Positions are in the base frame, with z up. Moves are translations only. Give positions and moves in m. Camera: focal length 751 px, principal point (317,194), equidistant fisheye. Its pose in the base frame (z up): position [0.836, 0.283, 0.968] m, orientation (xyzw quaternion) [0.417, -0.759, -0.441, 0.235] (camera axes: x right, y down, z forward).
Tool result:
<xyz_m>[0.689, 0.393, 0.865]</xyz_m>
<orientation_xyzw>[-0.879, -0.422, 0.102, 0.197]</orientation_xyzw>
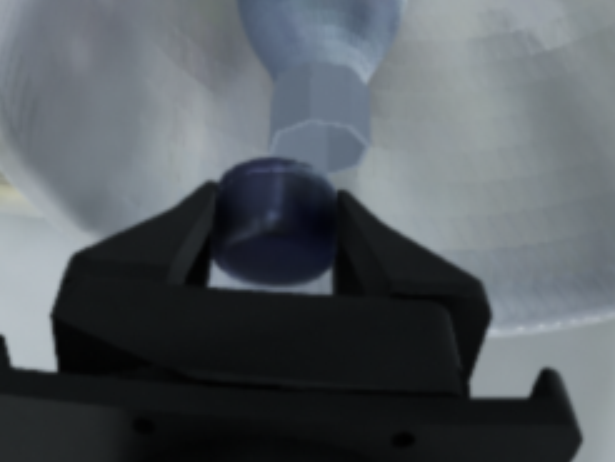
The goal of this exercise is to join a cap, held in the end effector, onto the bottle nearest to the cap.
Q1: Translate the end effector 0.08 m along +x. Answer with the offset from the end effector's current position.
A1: [0.080, 0.000, 0.000]
